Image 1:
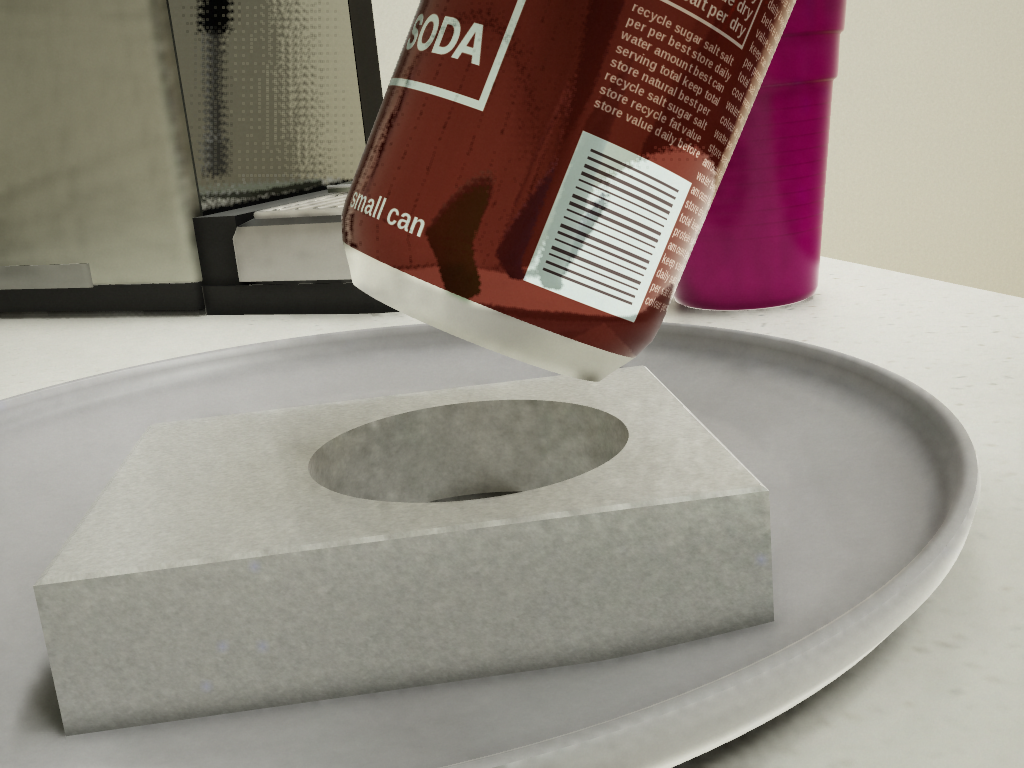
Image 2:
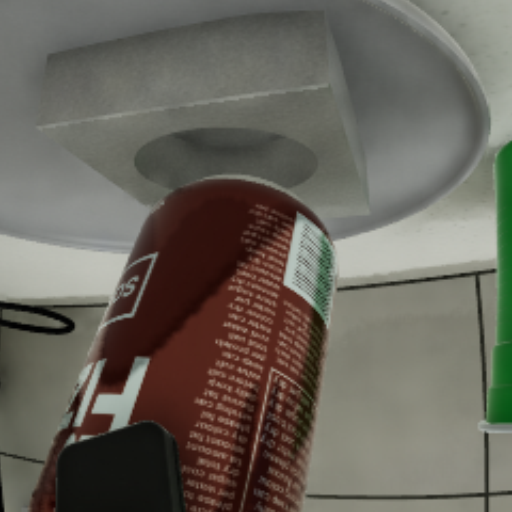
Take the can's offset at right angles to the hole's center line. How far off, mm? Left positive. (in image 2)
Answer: -6.2 mm

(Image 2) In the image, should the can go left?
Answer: Yes

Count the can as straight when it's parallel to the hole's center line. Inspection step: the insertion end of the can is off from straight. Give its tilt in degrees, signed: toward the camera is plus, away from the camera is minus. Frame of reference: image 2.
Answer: -26°

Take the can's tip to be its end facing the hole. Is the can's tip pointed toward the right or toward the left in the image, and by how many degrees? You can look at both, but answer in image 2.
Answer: Toward the right, 12°

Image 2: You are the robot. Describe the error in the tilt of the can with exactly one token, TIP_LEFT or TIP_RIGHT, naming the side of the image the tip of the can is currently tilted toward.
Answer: TIP_RIGHT

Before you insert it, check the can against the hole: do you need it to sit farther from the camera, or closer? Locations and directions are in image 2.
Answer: Farther
